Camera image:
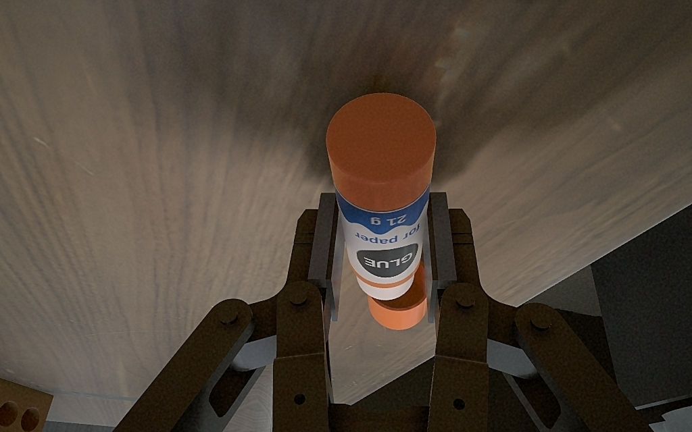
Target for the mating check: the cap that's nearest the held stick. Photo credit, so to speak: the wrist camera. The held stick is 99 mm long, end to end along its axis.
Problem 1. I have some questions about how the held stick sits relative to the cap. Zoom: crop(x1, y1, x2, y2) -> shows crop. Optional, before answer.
crop(270, 60, 520, 310)
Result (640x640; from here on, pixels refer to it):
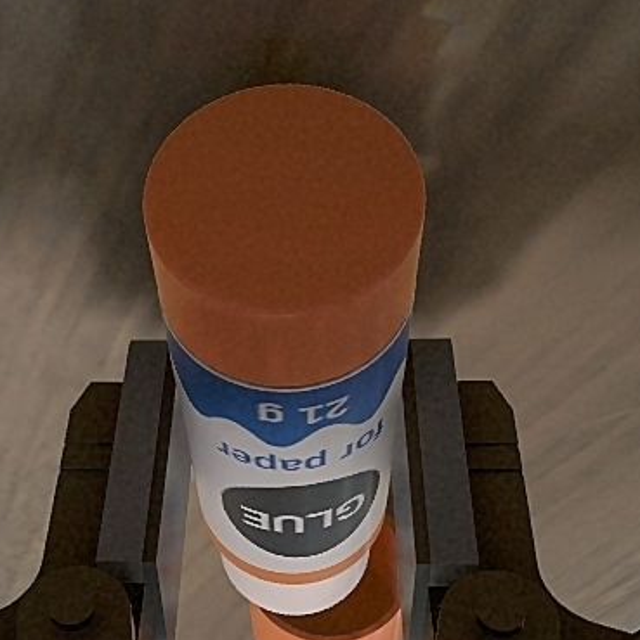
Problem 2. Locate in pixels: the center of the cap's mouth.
[328, 564]
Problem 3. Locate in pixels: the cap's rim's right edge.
[405, 565]
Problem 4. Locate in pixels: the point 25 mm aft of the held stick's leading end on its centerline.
[292, 484]
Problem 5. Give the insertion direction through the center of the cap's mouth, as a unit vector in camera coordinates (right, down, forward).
[0.08, 0.52, 0.85]
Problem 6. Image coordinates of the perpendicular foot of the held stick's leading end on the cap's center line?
[328, 553]
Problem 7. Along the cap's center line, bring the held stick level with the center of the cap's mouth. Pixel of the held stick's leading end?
[294, 554]
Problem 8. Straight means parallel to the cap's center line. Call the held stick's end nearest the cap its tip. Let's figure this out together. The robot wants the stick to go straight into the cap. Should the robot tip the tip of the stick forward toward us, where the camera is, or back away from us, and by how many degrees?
Forward toward us, 5.0 degrees.
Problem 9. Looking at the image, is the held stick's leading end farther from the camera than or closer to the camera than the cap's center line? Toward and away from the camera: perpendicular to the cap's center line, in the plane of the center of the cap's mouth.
farther
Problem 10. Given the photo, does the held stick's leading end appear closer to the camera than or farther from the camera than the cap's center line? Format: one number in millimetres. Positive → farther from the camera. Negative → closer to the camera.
1.9
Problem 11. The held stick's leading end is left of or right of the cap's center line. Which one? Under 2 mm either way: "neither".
left
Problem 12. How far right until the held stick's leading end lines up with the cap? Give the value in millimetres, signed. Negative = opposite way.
5.6
